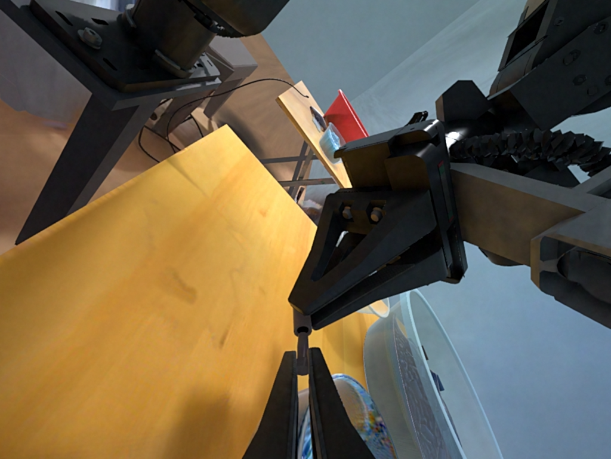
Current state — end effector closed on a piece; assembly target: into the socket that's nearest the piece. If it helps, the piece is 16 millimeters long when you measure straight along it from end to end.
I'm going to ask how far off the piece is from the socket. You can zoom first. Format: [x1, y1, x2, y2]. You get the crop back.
[260, 290, 360, 390]
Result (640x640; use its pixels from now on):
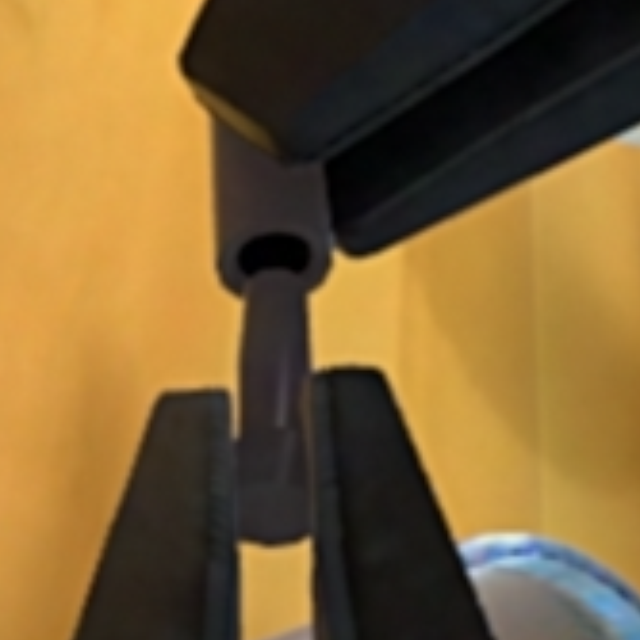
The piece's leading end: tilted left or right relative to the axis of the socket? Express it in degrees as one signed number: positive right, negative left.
4
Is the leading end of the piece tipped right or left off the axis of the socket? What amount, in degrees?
right, 4°
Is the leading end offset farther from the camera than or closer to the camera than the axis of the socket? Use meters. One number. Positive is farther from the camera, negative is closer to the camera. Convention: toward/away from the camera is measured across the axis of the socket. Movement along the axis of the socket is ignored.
0.0015
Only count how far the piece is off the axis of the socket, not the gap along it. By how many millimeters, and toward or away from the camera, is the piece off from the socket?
1.5 mm away from the camera.
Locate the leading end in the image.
(276, 291)
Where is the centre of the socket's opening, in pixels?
(275, 263)
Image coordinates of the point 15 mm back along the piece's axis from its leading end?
(272, 499)
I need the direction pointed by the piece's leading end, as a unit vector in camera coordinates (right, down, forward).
[0.01, -0.44, 0.90]
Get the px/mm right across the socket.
14.1
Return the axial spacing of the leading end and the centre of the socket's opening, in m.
0.0011 m
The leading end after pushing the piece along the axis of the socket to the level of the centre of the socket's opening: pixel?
(275, 279)
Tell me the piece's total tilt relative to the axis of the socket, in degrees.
4°
